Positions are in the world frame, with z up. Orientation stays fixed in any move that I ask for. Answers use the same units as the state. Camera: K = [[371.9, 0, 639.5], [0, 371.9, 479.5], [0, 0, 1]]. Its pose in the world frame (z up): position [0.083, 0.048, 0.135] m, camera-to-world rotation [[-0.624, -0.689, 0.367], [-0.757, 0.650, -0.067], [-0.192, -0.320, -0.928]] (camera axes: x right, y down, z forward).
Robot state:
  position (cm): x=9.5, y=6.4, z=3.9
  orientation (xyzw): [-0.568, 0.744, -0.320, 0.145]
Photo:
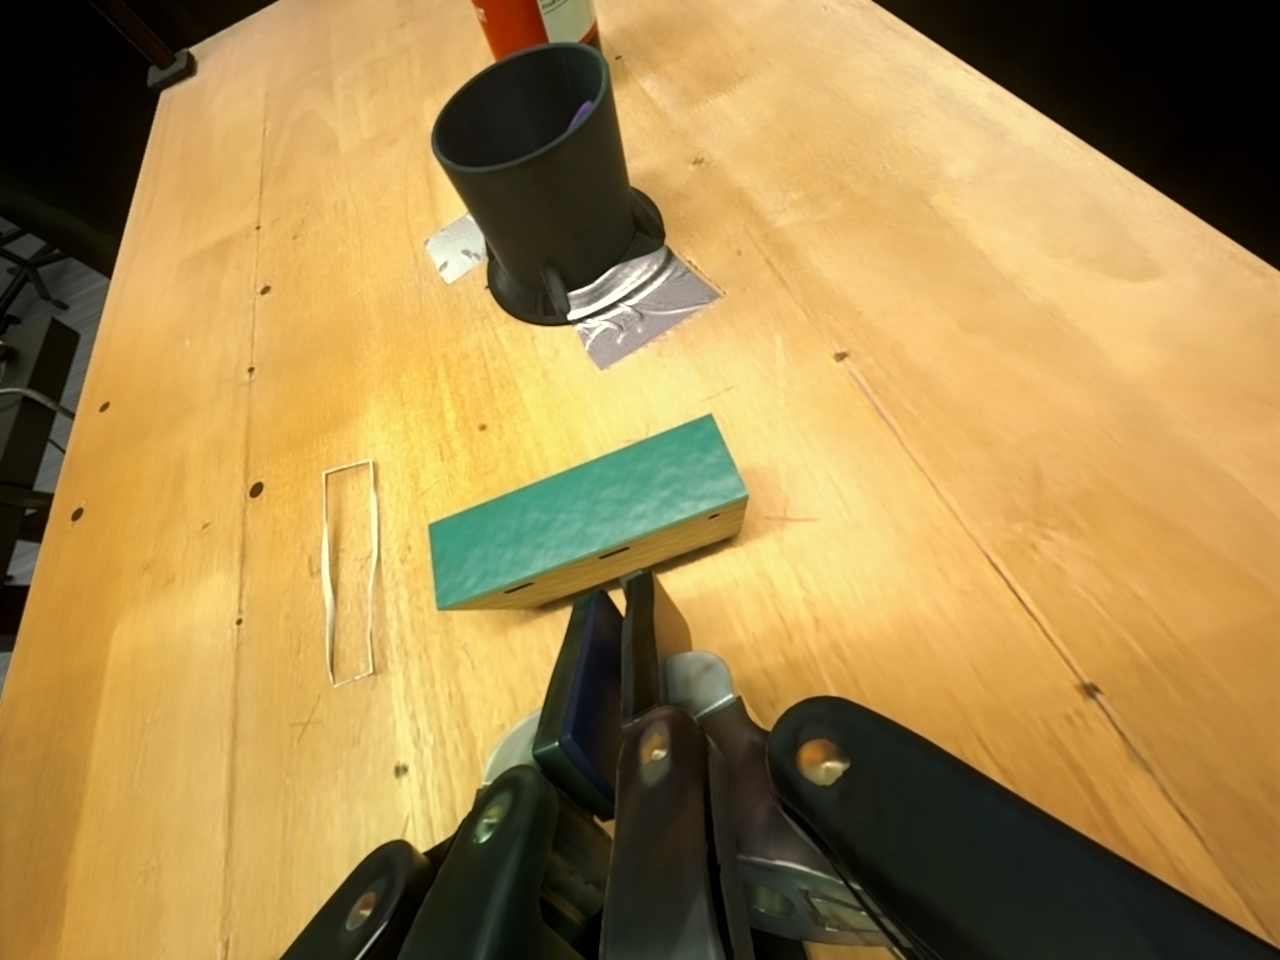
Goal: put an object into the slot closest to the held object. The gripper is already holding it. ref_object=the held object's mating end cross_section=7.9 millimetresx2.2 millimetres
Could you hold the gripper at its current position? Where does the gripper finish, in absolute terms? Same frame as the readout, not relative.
x=9.5, y=6.4, z=3.9

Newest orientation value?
[-0.568, 0.744, -0.320, 0.145]
